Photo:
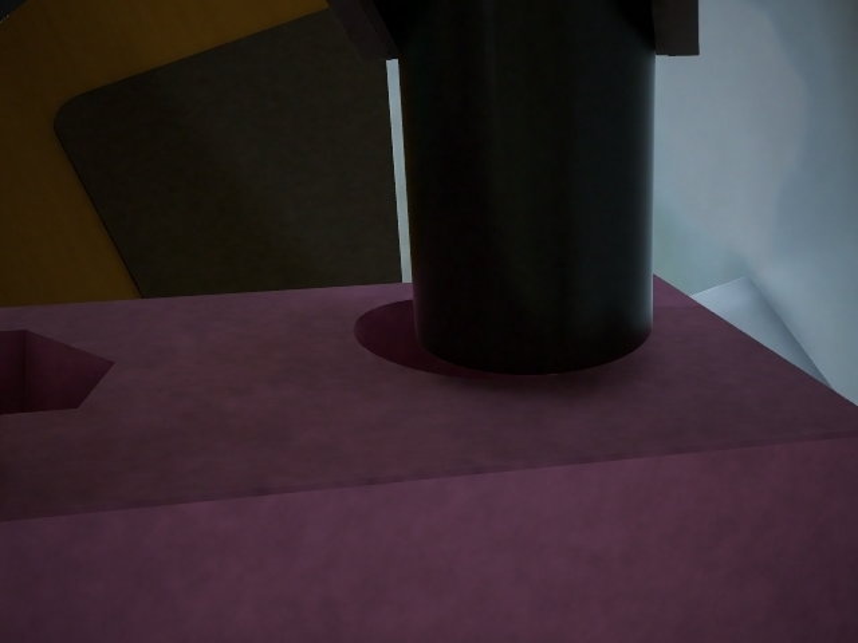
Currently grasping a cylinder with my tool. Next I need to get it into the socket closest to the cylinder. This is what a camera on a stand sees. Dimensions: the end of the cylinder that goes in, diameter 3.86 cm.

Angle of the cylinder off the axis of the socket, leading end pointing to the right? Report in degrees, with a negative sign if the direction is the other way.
6
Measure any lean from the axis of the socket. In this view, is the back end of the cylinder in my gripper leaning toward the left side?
Yes
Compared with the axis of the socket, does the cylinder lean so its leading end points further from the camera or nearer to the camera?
further
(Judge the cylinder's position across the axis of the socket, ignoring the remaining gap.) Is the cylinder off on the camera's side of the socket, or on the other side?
the camera's side
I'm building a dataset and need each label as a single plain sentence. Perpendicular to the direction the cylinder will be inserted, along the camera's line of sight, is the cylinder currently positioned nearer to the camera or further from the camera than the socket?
It is positioned nearer to the camera.
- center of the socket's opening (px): (475, 336)
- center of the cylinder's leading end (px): (533, 327)
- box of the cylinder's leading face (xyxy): [415, 283, 651, 375]
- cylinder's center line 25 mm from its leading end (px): (529, 179)
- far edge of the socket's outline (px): (480, 298)
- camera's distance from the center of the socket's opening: 34.8 cm
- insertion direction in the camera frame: [-0.07, 0.94, 0.32]
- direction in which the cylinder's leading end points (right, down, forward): [0.04, 0.92, 0.39]
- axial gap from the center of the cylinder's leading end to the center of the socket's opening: 0.41 cm
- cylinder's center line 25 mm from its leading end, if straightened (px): (546, 176)
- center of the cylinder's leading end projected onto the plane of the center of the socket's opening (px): (531, 351)
